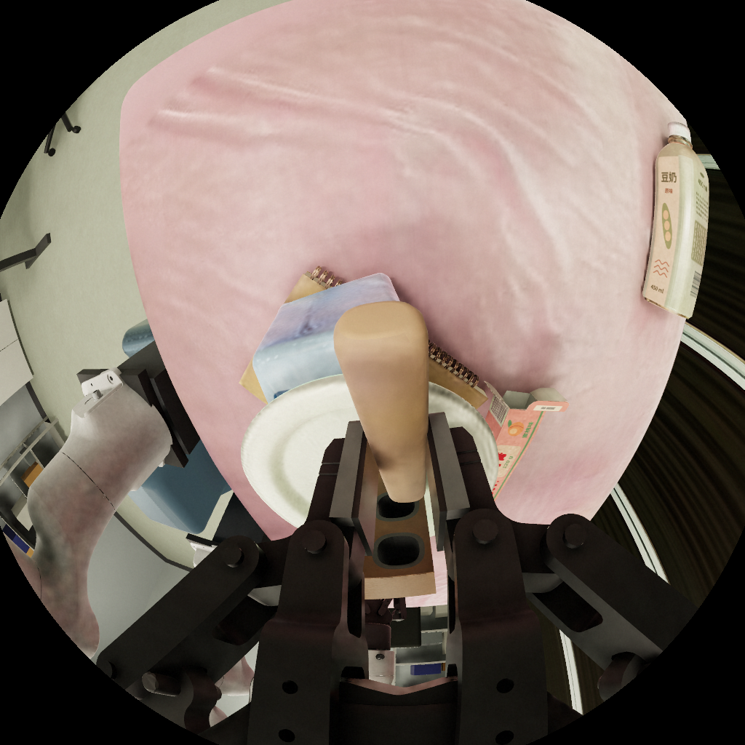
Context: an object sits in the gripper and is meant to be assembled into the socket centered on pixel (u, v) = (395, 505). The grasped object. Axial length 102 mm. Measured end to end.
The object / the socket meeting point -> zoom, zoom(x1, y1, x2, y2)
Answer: zoom(290, 340, 560, 610)
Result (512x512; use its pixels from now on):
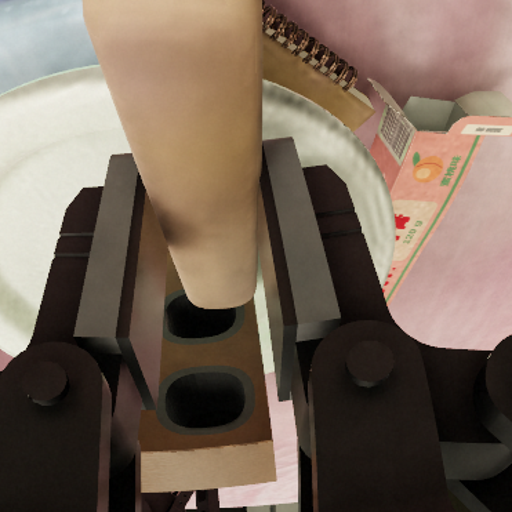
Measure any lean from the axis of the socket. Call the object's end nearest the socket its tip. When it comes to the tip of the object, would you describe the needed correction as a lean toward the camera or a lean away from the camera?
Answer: Toward
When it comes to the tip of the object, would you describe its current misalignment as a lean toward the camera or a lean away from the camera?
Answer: Away
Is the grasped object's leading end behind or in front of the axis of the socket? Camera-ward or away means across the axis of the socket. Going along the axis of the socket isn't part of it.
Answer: In front
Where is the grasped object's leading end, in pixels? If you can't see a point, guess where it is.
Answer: [221, 285]
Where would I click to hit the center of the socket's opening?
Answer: [200, 314]
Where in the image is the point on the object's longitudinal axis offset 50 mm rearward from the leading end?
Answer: [207, 203]
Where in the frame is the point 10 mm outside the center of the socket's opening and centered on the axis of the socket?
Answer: [195, 295]
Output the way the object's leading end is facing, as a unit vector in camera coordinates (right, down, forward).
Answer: [0.15, 0.65, 0.74]
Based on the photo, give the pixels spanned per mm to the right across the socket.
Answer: 3.3
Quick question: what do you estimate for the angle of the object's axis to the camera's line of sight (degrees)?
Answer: 16.7°
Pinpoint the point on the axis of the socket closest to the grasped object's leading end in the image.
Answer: [186, 263]
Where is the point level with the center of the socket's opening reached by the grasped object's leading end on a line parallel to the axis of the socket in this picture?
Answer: [231, 334]
